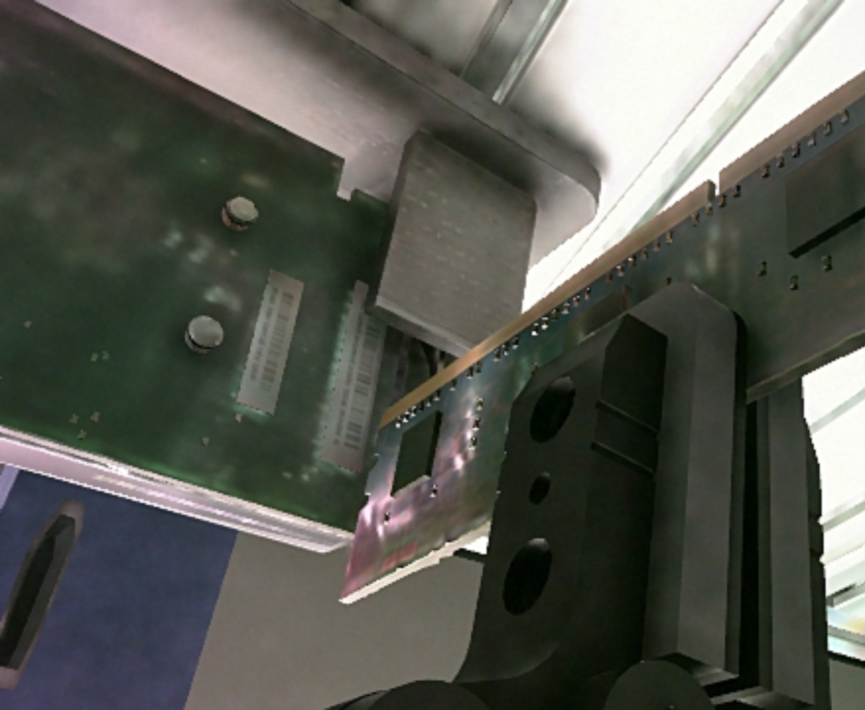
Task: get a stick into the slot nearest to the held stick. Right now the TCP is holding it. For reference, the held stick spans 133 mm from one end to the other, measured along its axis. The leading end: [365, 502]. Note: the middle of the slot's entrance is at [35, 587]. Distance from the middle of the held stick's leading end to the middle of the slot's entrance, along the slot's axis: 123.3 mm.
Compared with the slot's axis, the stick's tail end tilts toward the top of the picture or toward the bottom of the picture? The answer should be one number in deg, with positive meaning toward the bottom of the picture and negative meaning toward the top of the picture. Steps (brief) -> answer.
Leading end at [365, 502]
50 mm back along its center line: [579, 371]
If it were straight, that would be at [575, 376]
The difference has a component of 6.4 px toward the top of the picture
At about 7.51 px/mm, that's 6.4 / 7.51 = 0.9 mm
Its tail end leans asin(0.9 / 50) = 1° that way, so its leading end points toward the bottom of the picture
Answer: -1
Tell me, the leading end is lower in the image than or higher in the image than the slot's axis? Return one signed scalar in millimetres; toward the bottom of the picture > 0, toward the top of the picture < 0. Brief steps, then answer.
Leading end at [365, 502], slot at [35, 587]
Gap along the axis ≈ 123.3 mm
Pushed straight in, it lands at [96, 665]
Its miss has a component of 66.4 px toward the bottom of the picture
Scale that way ≈ 4.64 px/mm
Offset = 66.4 / 4.64 = 14.3 mm
Answer: 14.3
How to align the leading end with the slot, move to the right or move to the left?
Left
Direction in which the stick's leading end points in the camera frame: [-0.66, 0.40, 0.64]
